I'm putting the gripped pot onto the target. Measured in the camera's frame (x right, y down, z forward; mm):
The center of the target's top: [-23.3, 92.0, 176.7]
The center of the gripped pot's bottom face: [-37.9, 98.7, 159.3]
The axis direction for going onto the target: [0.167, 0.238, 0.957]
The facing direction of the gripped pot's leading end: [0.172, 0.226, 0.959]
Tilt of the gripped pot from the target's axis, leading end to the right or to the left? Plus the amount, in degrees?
0°
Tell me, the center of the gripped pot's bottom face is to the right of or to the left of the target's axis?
left
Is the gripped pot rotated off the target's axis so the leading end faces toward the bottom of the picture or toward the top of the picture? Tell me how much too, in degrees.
up, 1°
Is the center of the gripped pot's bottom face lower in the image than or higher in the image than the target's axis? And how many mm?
lower, 10.7 mm
